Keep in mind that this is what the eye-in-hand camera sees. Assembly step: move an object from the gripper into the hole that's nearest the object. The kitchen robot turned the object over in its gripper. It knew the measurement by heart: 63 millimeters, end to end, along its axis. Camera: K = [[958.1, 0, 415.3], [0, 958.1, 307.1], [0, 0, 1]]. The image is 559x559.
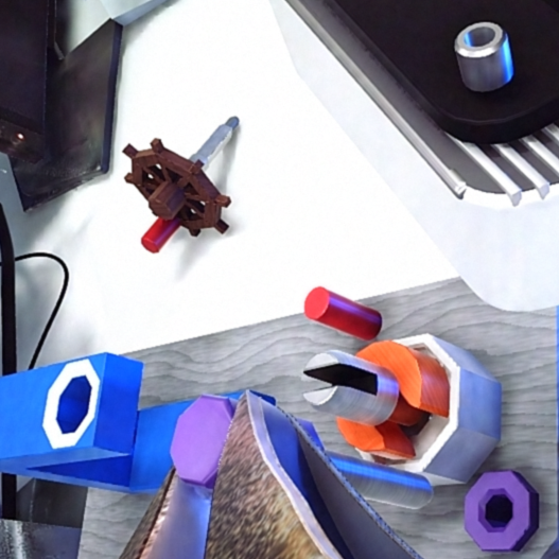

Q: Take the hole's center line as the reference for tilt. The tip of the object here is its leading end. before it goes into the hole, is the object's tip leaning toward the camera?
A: no
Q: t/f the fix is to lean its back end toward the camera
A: false
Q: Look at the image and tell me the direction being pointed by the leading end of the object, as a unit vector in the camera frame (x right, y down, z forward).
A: [0.56, 0.29, 0.78]
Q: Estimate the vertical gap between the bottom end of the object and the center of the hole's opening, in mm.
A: 29.8
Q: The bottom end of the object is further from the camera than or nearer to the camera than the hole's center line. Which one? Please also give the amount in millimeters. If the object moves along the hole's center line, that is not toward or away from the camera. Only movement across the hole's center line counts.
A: 2.3 mm nearer
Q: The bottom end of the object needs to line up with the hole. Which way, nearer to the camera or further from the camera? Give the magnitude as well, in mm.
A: 2.3 mm further
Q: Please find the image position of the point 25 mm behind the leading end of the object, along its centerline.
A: (351, 475)
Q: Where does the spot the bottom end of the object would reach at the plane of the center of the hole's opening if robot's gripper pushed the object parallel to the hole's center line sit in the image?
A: (504, 512)
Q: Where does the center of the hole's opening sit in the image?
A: (496, 510)
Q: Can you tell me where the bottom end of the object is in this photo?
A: (425, 493)
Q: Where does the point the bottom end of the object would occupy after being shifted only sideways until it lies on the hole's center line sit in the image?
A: (417, 492)
